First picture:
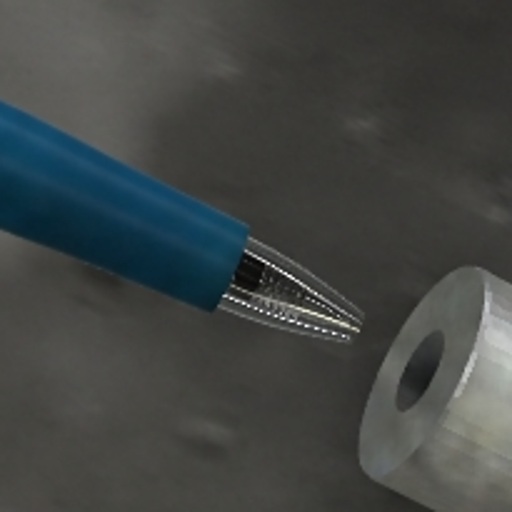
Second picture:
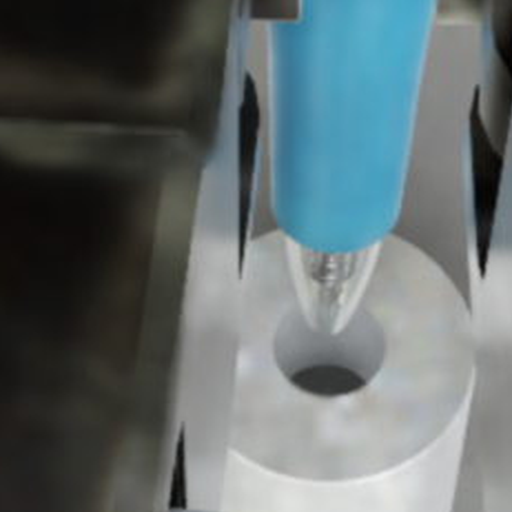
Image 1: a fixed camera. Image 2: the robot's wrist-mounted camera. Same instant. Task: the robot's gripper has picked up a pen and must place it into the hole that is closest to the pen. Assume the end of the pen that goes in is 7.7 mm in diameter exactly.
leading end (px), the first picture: (356, 328)
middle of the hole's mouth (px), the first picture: (419, 370)
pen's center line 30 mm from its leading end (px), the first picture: (88, 205)
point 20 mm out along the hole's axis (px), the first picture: (256, 286)
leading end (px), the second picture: (327, 317)
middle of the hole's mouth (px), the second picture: (329, 345)
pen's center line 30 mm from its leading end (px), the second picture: (345, 62)
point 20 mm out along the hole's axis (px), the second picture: (337, 218)
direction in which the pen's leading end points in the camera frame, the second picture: [-0.09, 0.73, 0.68]
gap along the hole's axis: 9.1 mm
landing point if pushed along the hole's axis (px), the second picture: (324, 371)
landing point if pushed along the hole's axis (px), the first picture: (430, 366)
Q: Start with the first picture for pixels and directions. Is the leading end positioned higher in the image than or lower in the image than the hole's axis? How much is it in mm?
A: higher, 1.0 mm
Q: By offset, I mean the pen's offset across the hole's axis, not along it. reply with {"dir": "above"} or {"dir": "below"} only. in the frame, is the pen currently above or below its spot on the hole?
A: {"dir": "above"}
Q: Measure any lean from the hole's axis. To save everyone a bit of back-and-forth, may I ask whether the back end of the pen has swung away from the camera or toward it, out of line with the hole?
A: Away
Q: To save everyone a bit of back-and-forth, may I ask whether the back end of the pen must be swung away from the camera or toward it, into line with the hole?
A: Toward
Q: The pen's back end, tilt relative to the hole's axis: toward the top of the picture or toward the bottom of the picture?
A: down
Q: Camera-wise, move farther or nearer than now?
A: Farther
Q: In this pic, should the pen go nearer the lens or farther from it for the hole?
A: Farther
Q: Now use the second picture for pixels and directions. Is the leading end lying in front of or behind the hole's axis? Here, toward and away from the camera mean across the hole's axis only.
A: in front
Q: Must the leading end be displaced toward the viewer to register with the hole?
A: no
